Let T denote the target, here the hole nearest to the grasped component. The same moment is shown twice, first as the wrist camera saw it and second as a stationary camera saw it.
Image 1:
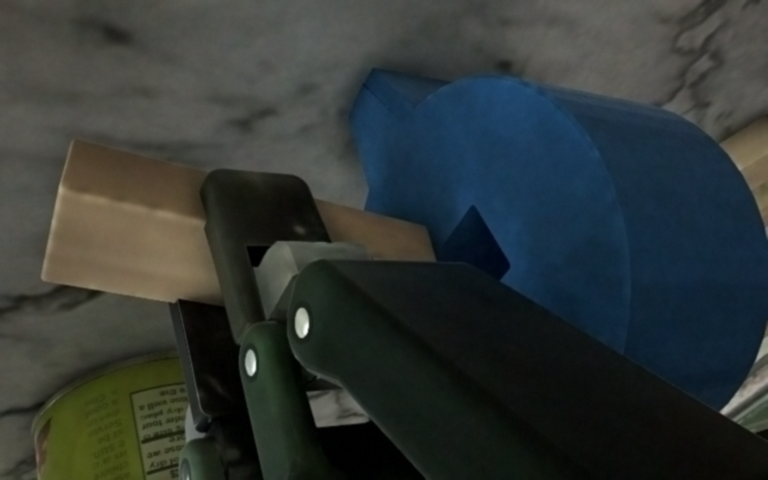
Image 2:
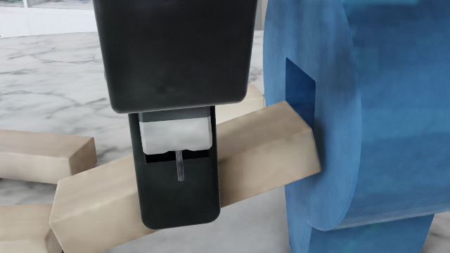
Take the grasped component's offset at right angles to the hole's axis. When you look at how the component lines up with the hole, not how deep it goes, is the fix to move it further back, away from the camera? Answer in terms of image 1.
No

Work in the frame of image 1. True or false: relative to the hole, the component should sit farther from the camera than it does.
False

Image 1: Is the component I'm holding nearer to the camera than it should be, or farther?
It's farther than it should be.

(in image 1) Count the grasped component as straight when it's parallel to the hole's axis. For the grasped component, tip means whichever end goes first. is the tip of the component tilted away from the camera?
no

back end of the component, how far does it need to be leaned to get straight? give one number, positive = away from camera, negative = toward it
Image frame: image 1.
-8°

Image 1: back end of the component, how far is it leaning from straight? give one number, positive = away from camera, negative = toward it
+8°

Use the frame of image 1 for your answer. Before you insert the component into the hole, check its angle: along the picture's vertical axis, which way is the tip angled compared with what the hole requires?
Down

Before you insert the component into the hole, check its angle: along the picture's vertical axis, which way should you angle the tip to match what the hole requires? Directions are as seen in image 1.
Up

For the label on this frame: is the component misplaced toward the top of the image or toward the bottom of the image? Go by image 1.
Bottom

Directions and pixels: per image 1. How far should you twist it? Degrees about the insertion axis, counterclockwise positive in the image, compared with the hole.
-2

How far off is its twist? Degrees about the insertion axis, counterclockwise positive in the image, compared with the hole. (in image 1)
+2

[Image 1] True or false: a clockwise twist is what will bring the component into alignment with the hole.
True

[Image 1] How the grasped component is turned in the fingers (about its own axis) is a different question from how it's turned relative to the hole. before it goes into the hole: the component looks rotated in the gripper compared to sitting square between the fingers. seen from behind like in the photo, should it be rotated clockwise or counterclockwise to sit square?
clockwise

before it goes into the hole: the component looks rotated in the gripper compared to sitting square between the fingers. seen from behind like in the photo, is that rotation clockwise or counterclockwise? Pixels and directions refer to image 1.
counterclockwise
